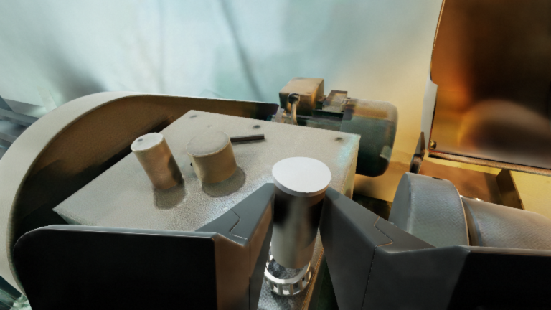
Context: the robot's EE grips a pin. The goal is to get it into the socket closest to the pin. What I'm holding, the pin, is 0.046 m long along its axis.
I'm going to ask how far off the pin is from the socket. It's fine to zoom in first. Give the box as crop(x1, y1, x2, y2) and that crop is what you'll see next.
crop(200, 110, 400, 310)
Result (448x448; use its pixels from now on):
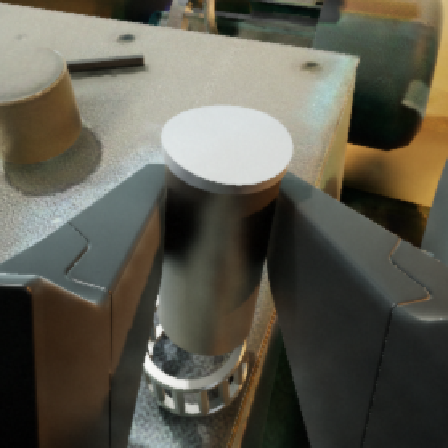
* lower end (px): [205, 313]
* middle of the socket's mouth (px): [189, 332]
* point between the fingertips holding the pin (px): [208, 192]
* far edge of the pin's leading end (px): [198, 275]
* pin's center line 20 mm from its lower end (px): [213, 247]
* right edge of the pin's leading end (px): [251, 311]
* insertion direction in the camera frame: [0.11, 0.78, 0.62]
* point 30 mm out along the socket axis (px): [175, 248]
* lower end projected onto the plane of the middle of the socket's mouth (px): [207, 332]
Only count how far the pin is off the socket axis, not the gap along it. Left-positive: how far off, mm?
-4 mm
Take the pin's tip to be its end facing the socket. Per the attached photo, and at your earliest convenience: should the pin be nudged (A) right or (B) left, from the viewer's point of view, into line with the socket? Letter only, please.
B
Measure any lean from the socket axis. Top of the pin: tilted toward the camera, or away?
Away
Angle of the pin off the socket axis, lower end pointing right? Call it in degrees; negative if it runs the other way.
-9
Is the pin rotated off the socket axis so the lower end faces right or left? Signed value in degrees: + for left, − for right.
9
